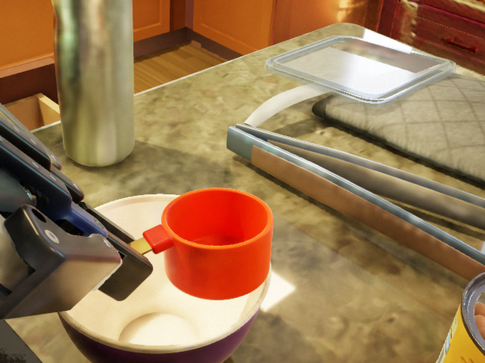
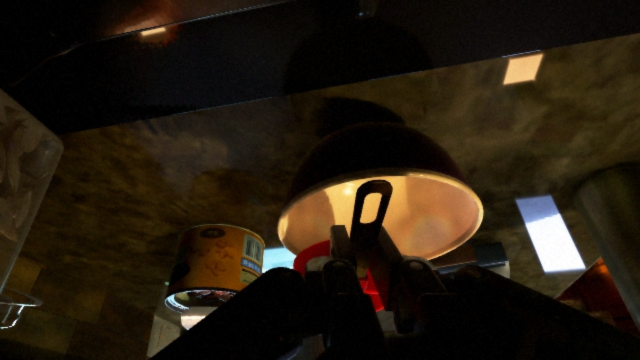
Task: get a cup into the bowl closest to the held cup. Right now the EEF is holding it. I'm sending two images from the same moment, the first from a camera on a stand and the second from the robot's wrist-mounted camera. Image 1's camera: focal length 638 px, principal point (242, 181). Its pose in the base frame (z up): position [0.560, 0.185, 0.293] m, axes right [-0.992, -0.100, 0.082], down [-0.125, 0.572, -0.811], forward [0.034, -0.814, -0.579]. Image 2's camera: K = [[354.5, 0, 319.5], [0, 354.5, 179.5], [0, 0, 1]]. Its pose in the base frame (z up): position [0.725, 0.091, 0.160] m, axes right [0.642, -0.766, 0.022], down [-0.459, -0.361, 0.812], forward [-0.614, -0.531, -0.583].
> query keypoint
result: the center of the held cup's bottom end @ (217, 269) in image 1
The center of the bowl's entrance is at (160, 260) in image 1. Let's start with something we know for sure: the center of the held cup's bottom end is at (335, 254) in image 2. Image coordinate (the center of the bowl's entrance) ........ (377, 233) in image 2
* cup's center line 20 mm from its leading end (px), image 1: (217, 236)
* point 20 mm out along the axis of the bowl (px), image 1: (161, 230)
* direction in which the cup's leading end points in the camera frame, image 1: [-0.02, 0.87, 0.50]
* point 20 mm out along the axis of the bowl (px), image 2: (382, 266)
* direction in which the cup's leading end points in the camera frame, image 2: [-0.14, -0.81, 0.57]
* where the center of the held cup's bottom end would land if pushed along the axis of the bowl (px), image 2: (335, 248)
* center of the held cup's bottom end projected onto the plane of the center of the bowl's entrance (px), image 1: (216, 276)
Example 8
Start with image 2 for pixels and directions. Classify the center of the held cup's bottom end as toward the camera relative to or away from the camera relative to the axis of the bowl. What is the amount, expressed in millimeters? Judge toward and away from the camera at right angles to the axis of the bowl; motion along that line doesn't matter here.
15.9 mm away
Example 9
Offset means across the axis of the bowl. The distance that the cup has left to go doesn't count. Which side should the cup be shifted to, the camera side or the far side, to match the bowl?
The camera side, 15.9 mm.
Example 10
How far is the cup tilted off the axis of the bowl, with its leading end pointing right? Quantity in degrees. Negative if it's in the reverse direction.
-6.5
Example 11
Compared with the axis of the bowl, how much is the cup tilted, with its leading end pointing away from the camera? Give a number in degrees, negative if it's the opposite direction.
-1.2
